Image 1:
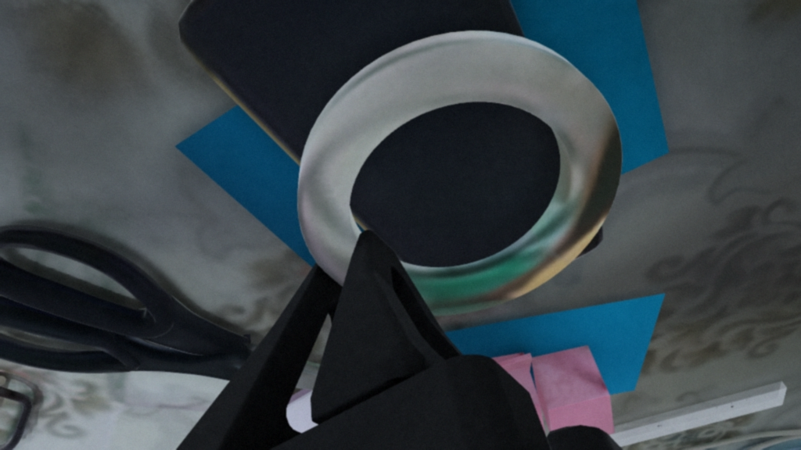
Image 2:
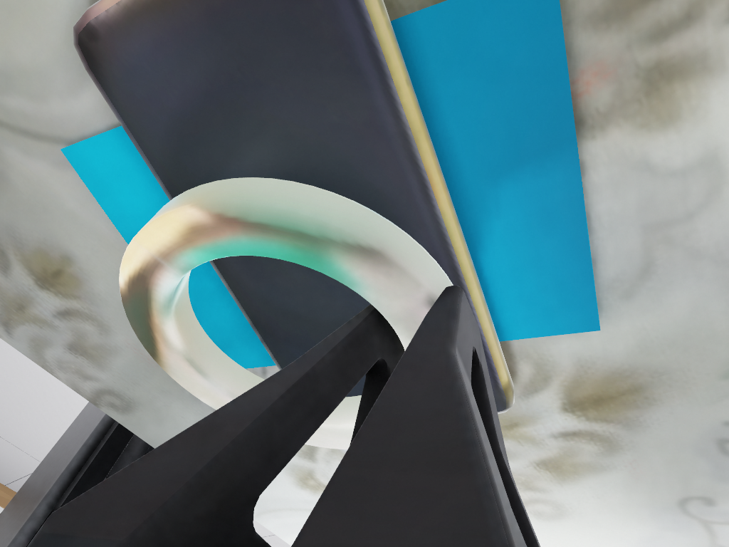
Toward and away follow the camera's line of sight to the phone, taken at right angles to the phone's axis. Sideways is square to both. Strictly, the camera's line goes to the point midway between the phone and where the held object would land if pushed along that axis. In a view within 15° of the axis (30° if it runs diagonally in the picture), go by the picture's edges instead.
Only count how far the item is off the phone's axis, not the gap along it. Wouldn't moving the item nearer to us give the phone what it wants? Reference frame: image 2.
Yes
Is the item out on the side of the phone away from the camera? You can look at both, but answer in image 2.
Yes
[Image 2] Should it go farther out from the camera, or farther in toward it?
Farther in toward the camera, 6.5 mm.
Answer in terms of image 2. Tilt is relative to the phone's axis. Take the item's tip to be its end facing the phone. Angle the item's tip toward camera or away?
away
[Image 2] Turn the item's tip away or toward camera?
away
